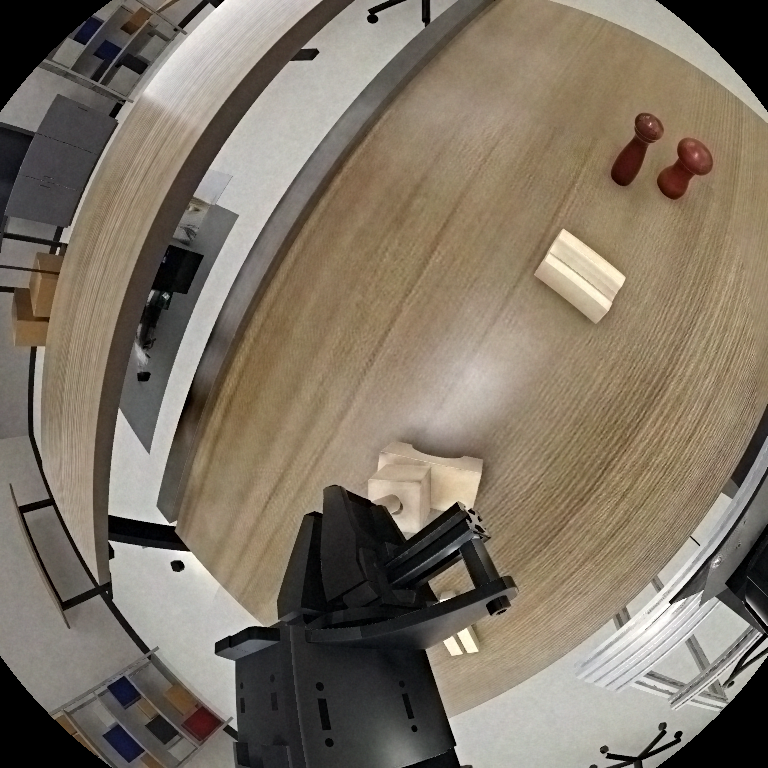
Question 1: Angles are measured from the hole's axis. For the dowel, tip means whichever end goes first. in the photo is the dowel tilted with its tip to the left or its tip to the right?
right
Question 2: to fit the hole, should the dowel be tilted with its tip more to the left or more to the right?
left
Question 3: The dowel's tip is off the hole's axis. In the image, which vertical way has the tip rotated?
Down
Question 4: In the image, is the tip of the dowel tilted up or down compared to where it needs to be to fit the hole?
down
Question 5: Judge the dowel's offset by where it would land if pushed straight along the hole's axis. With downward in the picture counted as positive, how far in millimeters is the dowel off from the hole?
-5.0 mm
